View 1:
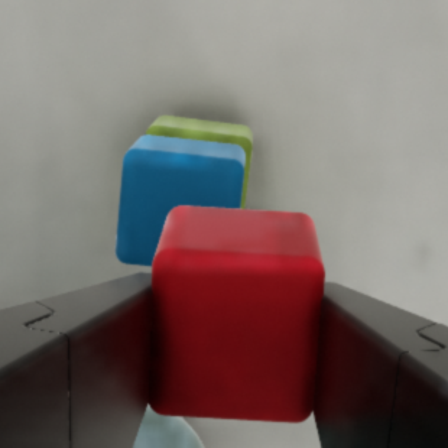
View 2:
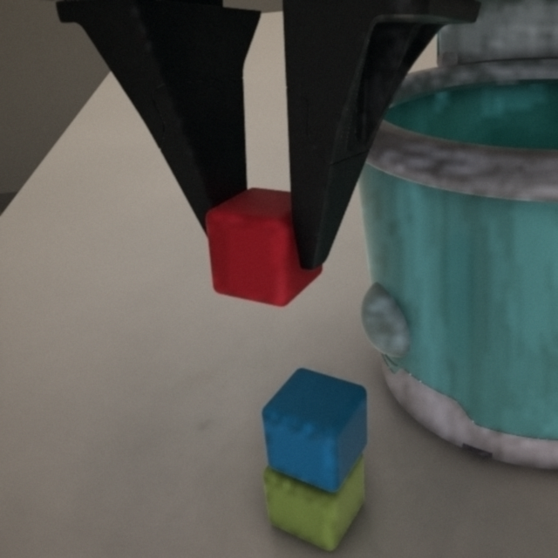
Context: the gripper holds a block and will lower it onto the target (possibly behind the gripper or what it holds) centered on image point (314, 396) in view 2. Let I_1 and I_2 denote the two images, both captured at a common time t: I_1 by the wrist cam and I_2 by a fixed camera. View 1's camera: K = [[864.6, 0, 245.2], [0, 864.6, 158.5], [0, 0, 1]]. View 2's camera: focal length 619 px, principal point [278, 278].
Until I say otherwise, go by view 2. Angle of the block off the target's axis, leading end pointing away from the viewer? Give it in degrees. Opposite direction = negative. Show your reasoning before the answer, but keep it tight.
Leading end at [269, 284]
20 mm back along its center line: [265, 222]
If it were straight, that would be at [263, 223]
The difference has a component of 1.9 px away from the viewer
At about 1.44 px/mm, that's 1.9 / 1.44 = 1.3 mm
Its tail end leans asin(1.3 / 20) = 4° that way, so its leading end points toward the viewer
Answer: -4

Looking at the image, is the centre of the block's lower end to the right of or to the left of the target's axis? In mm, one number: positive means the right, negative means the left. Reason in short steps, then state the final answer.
Leading end at [269, 284], target at [314, 396]
Gap along the axis ≈ 37.1 mm
Pushed straight on, it lands at [279, 382]
Its miss has a component of 33.4 px to the left
Scale that way ≈ 3.1 px/mm
Offset = 33.4 / 3.1 = 10.8 mm
Answer: -10.8

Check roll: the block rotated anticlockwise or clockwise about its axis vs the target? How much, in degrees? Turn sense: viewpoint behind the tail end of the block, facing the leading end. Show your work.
Across its leading end, its midline runs from [234, 278] to [306, 292]
Matched to the target, that would run from [236, 277] to [304, 293]
So it's rolled about 3° anticlockwise
Answer: 3° anticlockwise

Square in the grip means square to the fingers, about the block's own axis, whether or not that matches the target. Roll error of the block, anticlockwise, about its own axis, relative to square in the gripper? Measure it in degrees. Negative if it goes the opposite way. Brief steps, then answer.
Across its leading end, its midline runs from [234, 278] to [306, 292]
Square in the fingers, that would run from [234, 278] to [306, 292]
So it's rolled about 0°
Answer: 0

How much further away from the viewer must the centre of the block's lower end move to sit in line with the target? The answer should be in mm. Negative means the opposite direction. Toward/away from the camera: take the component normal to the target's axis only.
-8.3

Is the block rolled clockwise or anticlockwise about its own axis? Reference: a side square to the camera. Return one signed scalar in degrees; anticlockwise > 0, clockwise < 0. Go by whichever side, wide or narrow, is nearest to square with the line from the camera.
-31
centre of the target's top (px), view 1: [178, 214]
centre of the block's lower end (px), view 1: [237, 277]
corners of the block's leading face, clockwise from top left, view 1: [170, 202], [313, 210], [302, 349], [164, 341]
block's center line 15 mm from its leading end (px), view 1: [235, 313]
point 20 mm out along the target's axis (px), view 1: [169, 238]
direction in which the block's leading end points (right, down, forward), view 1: [0.01, -0.24, 0.97]
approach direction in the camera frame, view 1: [0.01, -0.16, 0.99]
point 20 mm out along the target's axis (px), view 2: [310, 344]
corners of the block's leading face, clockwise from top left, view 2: [211, 295], [256, 262], [324, 274], [285, 311]
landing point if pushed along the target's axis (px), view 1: [240, 226]

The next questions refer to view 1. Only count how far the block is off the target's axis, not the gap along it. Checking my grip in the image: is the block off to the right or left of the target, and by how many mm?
Right, 13.4 mm

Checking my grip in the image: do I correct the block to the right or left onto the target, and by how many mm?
Left, 13.4 mm
